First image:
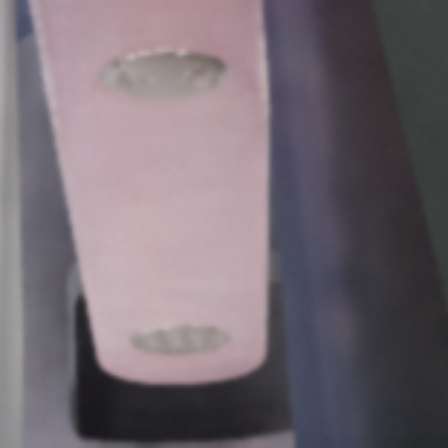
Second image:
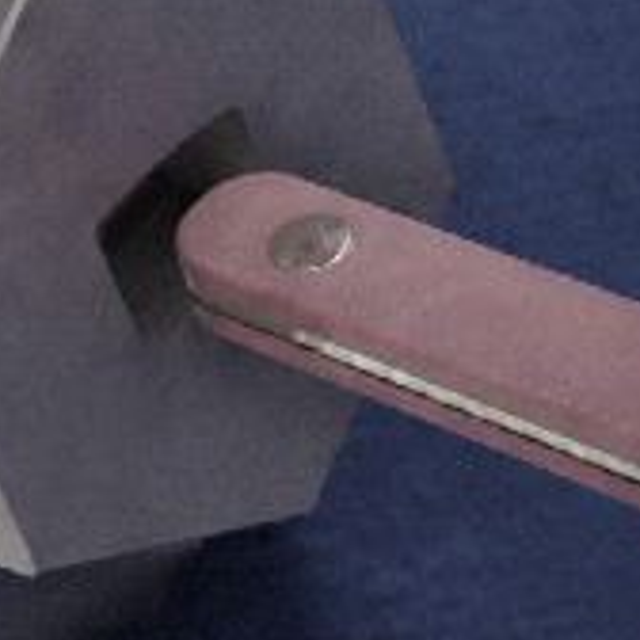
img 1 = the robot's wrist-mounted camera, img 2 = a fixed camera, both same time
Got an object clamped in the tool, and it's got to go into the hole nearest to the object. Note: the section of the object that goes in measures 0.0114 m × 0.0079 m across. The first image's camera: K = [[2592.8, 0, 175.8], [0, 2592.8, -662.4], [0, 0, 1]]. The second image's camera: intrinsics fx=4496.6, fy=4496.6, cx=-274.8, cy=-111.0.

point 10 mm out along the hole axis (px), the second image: (286, 254)
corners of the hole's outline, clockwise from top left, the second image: (90, 224), (234, 95), (289, 229), (148, 358)
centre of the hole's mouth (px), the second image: (191, 226)
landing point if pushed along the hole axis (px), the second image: (196, 233)
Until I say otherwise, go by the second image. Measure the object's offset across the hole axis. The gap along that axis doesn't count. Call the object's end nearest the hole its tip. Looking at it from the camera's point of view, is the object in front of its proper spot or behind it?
behind
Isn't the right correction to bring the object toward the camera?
Yes
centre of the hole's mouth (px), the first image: (185, 343)
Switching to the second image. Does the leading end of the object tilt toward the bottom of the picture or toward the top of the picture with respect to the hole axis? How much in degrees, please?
4° up
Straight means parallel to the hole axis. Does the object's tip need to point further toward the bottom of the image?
Yes
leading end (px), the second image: (206, 236)
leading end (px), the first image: (182, 330)
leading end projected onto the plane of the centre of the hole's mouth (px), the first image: (182, 332)
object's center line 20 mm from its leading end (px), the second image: (413, 316)
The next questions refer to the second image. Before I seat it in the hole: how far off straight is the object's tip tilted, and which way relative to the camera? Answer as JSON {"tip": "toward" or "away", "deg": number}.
{"tip": "toward", "deg": 6}
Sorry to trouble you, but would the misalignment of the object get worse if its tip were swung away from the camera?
No
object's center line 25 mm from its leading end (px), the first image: (172, 213)
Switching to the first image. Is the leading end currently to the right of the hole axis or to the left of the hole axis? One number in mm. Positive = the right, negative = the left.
-0.2
